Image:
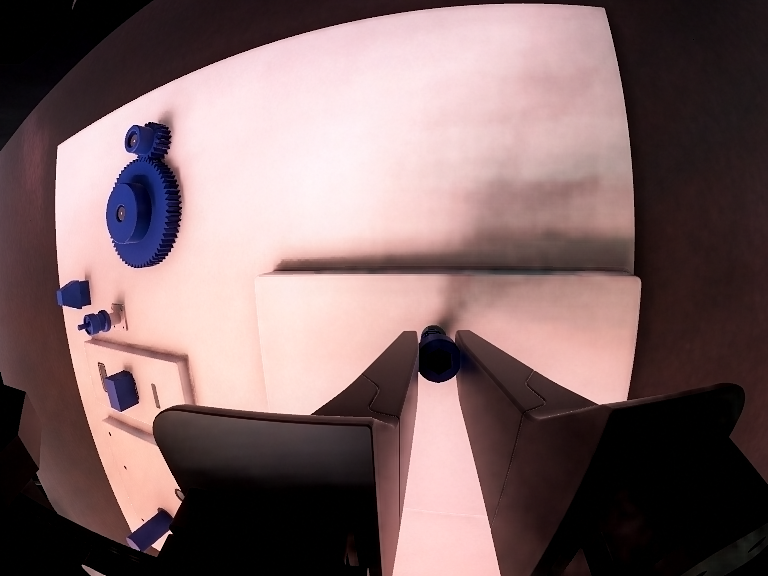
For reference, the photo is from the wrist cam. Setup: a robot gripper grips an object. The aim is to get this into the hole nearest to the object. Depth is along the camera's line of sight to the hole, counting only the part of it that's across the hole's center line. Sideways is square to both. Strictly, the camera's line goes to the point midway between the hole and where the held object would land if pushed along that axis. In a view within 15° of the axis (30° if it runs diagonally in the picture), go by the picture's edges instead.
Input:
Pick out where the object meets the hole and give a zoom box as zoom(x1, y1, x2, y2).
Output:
zoom(370, 300, 470, 400)
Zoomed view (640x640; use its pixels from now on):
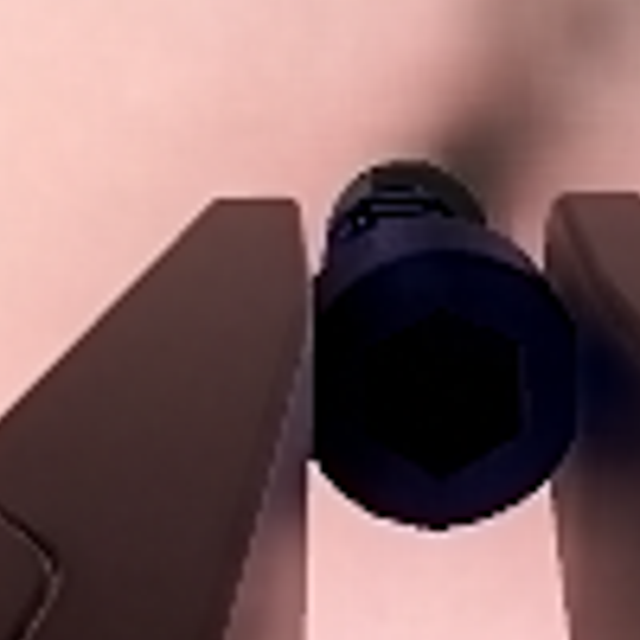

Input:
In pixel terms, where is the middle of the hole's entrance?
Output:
(407, 240)

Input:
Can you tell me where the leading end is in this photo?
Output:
(395, 258)

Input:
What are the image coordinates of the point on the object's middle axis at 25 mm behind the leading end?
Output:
(435, 372)

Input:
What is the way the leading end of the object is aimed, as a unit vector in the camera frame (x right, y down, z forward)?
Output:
[0.06, -0.06, 1.00]

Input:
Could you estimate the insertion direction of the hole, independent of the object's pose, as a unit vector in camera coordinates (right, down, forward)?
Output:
[0.28, -0.14, 0.95]

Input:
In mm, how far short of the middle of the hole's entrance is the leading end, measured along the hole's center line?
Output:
3.4 mm

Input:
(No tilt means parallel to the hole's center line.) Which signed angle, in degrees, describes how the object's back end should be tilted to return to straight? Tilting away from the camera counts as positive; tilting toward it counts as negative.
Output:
+10°

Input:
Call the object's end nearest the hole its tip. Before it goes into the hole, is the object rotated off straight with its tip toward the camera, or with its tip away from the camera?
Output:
It's rotated with its tip away from the camera.
